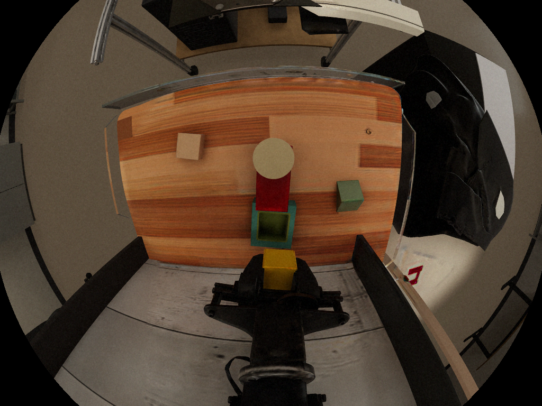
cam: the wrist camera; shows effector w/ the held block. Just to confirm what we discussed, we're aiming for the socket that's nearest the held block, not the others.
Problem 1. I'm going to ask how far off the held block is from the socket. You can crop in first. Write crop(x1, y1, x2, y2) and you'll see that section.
crop(210, 190, 340, 320)
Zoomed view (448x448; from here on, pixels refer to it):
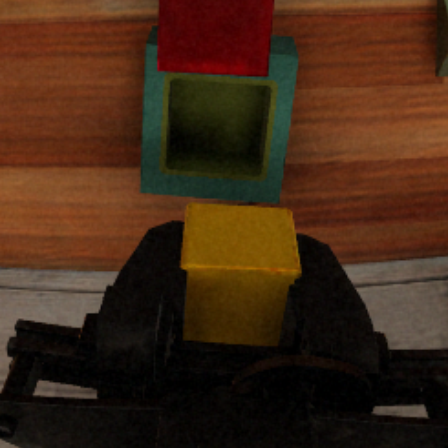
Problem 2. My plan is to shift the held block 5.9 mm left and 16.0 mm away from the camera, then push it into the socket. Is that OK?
No. That move goes the wrong way. Move the held block 5.9 mm left and 16.0 mm toward the camera. Then slide it straight in.
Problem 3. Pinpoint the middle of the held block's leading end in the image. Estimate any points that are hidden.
[235, 247]
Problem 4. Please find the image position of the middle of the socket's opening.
[217, 129]
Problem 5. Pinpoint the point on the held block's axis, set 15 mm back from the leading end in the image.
[235, 279]
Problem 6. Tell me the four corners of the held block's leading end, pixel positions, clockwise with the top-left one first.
[186, 200], [292, 206], [279, 288], [181, 283]
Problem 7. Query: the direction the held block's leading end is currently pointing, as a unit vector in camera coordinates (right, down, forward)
[0.02, -0.32, 0.95]
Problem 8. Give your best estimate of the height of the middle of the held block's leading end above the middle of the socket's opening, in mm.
45.2
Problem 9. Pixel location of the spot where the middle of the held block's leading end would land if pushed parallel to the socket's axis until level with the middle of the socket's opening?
[234, 171]
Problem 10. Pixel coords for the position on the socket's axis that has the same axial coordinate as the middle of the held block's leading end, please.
[214, 199]
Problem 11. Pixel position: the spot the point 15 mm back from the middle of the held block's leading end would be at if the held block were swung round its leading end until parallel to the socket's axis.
[235, 279]
